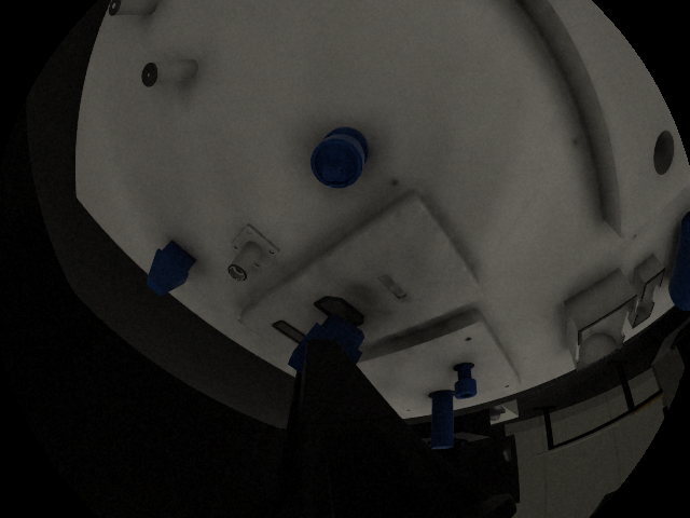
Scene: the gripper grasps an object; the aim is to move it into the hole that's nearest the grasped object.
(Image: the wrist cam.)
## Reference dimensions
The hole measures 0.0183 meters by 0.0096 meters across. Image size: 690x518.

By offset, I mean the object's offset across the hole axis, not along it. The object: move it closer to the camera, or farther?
Closer
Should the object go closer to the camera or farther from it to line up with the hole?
Closer
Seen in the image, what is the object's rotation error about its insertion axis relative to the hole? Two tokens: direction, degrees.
anticlockwise 25
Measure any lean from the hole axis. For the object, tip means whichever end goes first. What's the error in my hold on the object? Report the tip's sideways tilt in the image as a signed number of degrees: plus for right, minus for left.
17°
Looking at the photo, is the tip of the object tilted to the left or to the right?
To the right.
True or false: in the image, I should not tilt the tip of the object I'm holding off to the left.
False
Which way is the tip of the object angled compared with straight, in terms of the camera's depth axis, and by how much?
Away from the camera, 8°
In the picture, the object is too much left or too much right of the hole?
Too much right
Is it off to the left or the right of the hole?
right
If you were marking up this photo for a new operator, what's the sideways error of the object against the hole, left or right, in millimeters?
Right, 3 mm
